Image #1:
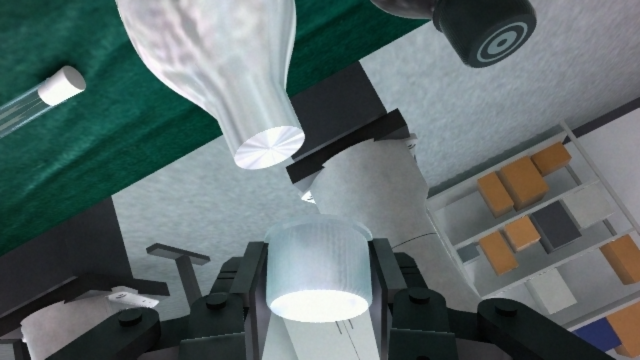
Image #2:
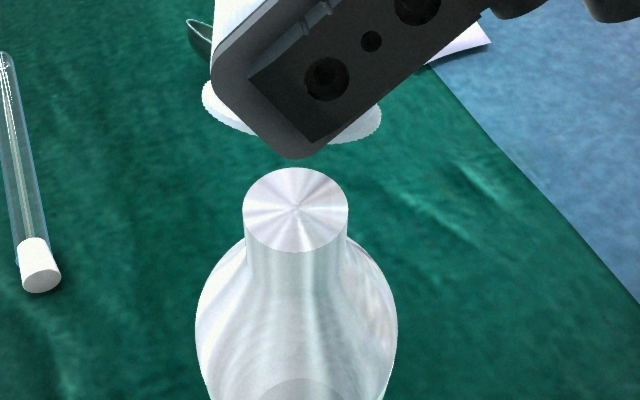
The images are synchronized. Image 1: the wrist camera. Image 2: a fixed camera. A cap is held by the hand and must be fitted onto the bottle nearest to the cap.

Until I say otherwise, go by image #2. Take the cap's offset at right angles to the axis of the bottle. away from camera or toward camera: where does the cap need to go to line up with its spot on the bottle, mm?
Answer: away from camera, 2.6 mm

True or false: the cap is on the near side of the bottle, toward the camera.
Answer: True

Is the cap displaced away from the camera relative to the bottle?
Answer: No

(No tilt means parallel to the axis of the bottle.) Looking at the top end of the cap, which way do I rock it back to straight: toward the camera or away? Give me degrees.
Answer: Toward the camera, 22.8°

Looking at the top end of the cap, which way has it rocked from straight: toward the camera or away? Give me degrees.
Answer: Away from the camera, 22.8°

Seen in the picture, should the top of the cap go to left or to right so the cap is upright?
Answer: left

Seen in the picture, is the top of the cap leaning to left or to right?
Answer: right

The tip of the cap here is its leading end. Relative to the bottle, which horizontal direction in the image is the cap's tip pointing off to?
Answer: Left
